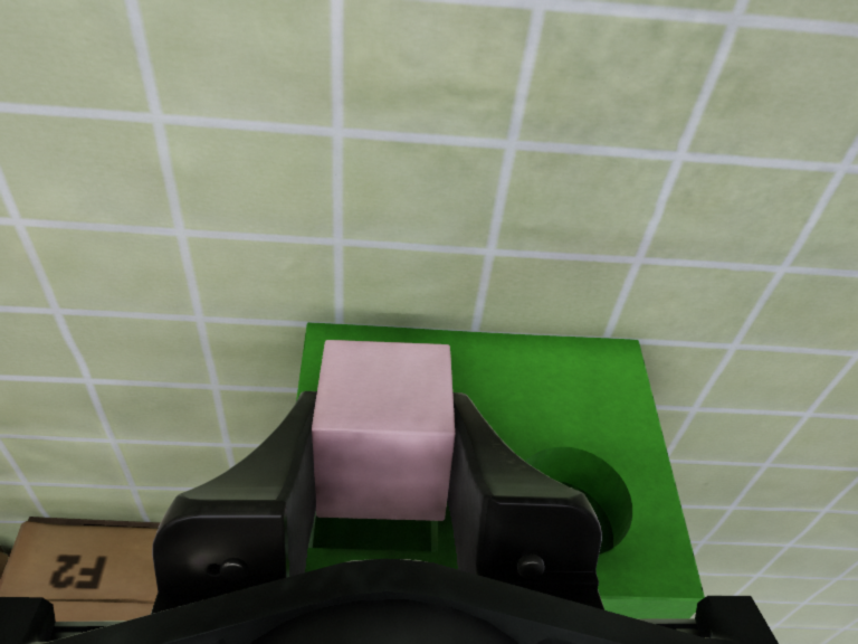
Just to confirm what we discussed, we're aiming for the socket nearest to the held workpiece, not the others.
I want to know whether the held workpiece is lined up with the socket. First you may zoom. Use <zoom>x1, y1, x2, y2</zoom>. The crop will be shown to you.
<zoom>220, 300, 520, 600</zoom>
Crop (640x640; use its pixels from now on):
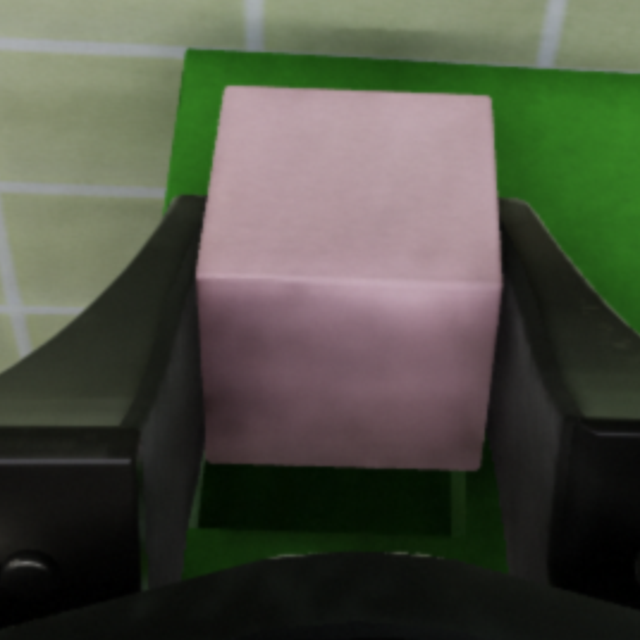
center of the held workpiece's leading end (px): (347, 364)
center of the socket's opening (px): (332, 407)
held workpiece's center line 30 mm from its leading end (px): (353, 204)
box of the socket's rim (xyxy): [185, 290, 466, 537]
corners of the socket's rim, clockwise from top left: (211, 290), (462, 301), (466, 537), (185, 528)
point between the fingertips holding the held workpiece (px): (350, 266)
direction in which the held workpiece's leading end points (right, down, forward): [-0.06, 0.79, 0.61]
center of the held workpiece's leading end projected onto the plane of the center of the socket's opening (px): (346, 382)
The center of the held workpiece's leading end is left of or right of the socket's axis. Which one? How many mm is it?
right, 1.6 mm
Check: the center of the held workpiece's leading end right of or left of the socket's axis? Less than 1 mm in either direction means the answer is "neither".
right
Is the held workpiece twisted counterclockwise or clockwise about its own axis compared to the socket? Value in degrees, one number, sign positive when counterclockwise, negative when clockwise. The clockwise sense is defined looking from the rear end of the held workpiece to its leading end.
0
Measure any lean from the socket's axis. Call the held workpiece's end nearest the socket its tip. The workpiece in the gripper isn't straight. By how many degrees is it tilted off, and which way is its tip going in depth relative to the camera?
10°, tip toward the camera
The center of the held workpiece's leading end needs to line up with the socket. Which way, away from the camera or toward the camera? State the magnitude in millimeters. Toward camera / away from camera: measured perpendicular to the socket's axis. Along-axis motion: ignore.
toward, 4.0 mm
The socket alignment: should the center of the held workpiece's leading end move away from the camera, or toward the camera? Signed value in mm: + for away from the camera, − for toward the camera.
-4.0
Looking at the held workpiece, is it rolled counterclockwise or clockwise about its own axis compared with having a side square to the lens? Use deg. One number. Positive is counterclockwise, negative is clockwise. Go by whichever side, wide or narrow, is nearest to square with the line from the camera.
0
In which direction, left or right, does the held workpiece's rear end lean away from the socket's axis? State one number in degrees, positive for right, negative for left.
-2
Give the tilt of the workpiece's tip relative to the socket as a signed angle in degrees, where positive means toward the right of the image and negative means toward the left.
+2°
